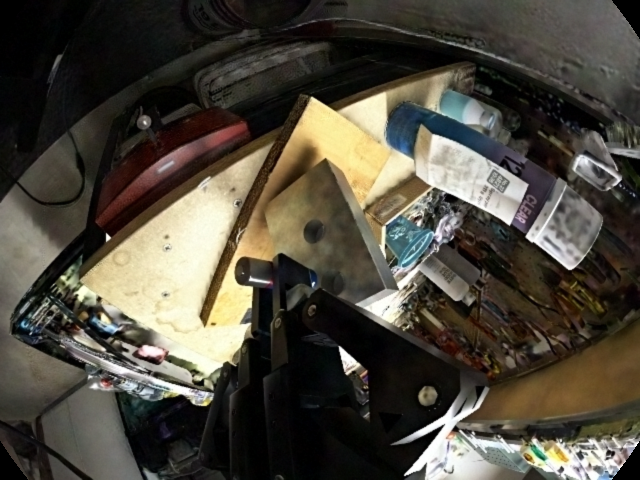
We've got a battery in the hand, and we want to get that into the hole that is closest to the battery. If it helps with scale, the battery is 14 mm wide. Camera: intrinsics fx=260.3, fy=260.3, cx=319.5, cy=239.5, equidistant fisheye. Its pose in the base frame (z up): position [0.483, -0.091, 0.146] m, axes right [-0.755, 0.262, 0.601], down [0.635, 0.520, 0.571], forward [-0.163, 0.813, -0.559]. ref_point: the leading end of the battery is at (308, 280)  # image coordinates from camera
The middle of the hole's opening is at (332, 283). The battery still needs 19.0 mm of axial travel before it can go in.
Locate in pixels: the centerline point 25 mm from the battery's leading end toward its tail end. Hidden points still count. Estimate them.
(278, 276)

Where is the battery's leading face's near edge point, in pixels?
(317, 281)

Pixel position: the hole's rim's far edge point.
(321, 281)

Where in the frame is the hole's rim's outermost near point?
(344, 284)

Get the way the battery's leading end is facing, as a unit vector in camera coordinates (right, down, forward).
[0.61, 0.20, 0.76]

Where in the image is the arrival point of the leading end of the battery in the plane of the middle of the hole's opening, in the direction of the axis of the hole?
(326, 282)

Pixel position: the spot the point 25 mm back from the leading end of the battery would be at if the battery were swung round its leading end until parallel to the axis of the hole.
(280, 276)

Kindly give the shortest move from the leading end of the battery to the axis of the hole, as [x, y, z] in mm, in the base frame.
[-2.6, -1.2, 4.1]

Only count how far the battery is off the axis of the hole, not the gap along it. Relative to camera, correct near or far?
Near

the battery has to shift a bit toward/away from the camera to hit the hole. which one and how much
toward, 5 mm

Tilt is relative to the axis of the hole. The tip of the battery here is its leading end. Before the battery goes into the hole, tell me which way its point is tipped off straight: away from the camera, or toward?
Toward

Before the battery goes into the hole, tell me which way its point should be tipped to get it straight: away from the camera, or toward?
Away

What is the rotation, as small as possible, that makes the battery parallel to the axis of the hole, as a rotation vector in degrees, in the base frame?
[-3, -1, -2]

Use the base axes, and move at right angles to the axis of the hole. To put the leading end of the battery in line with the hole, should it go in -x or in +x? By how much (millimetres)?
3 mm -x
